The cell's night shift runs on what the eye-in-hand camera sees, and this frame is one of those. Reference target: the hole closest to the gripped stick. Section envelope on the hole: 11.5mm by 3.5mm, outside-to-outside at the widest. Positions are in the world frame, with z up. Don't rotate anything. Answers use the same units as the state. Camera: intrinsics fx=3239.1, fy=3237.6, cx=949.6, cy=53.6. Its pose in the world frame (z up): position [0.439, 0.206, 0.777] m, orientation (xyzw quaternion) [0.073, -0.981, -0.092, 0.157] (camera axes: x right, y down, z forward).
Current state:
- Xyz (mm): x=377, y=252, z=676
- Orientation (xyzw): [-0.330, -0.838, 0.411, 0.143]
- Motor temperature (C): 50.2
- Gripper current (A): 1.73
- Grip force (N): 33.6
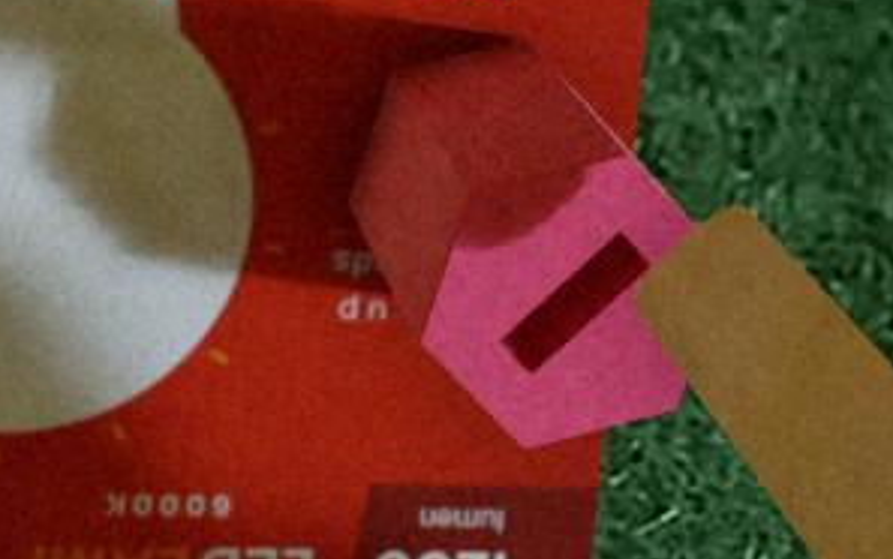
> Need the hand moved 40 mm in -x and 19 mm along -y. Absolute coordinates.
x=337, y=233, z=676
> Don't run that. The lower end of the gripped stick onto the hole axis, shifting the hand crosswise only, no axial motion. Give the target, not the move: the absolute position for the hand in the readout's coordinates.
x=381, y=259, z=676
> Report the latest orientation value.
[-0.330, -0.838, 0.411, 0.143]
